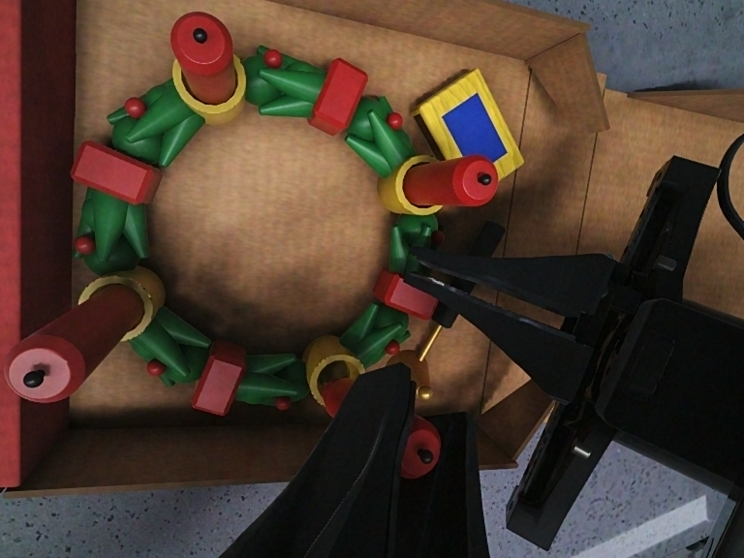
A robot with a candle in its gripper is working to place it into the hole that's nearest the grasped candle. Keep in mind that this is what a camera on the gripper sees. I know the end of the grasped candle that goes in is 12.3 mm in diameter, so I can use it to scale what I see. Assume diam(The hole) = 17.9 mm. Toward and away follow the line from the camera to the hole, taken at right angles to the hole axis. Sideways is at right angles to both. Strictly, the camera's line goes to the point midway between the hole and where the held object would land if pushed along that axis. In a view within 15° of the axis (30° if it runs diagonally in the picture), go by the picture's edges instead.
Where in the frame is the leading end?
[335, 392]

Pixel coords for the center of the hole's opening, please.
[339, 381]

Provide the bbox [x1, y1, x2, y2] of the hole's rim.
[317, 360, 360, 402]

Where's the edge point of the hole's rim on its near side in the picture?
[329, 362]

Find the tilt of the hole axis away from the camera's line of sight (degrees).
25 deg

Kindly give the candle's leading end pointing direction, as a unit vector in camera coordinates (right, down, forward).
[-0.39, 0.00, 0.92]

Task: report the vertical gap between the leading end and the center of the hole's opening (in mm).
4 mm

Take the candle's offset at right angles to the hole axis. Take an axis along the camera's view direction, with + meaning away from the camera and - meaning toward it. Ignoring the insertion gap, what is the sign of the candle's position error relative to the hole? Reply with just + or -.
+

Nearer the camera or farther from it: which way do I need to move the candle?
Nearer the camera.
